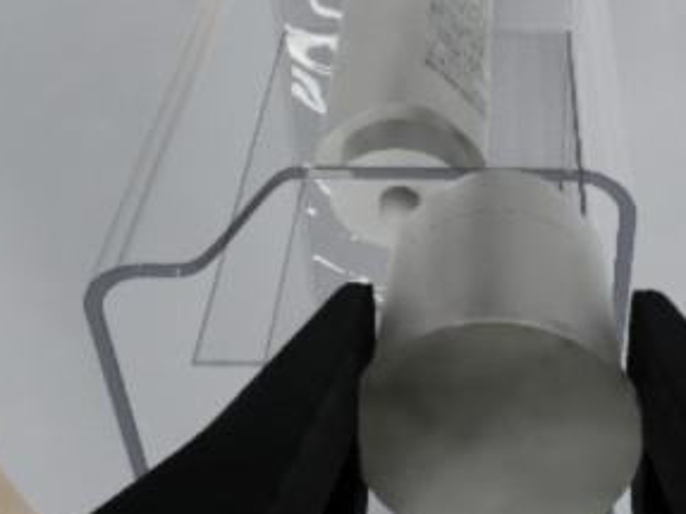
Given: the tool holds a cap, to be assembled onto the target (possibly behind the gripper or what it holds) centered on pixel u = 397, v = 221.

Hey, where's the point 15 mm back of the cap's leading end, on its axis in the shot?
(496, 354)
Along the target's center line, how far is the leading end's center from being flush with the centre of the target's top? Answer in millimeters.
19.6 mm
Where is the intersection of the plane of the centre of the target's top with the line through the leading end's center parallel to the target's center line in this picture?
(499, 141)
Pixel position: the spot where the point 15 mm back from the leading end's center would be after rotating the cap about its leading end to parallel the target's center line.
(497, 377)
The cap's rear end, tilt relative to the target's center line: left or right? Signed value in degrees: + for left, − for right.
1
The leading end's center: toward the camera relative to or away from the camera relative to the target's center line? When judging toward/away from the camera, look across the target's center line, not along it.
toward
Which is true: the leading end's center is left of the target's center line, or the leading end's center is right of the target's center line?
right
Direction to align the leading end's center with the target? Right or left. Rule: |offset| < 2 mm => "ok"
left
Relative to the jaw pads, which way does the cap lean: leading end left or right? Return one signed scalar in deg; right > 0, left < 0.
0
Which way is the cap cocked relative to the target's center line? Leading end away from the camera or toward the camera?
away
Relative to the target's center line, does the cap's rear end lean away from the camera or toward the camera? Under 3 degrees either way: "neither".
toward
